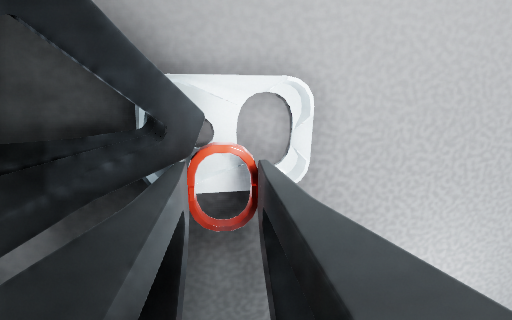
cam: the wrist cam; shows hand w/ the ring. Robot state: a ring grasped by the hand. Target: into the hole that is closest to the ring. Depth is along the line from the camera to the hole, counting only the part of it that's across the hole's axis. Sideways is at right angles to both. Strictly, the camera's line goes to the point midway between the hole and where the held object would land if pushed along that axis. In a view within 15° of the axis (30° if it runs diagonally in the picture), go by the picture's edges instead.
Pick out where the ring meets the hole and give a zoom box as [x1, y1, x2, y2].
[90, 20, 390, 320]
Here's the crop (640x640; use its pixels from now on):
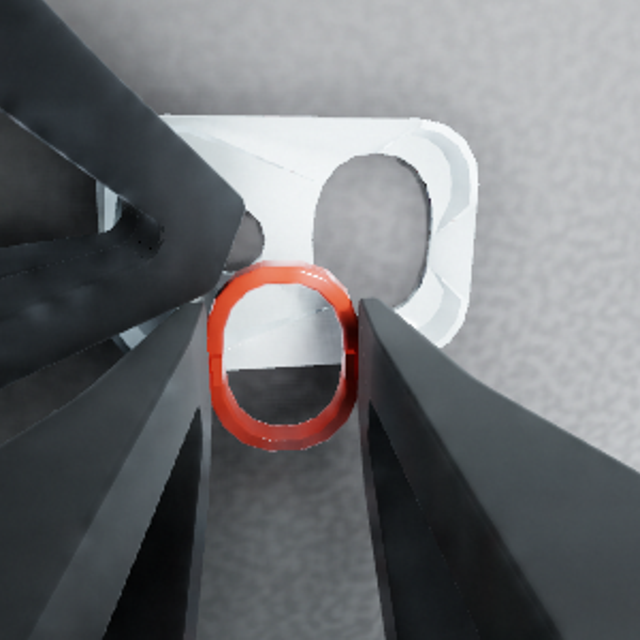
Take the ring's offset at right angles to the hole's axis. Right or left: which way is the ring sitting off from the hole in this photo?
left
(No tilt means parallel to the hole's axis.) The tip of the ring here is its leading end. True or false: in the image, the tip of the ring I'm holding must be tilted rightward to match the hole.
False
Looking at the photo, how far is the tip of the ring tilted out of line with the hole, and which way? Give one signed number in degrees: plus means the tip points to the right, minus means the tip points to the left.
7.4°
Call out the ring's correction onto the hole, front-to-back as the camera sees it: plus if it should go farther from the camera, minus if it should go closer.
-13 mm
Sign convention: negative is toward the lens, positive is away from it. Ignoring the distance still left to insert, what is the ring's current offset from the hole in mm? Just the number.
13
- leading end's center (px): (283, 352)
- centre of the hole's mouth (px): (296, 247)
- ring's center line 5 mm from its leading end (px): (284, 367)
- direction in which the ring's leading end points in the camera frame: [-0.10, -0.35, 0.93]
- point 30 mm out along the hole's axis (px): (337, 316)
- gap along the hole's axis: 3 mm
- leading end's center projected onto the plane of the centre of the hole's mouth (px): (281, 344)
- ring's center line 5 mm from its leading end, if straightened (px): (288, 365)
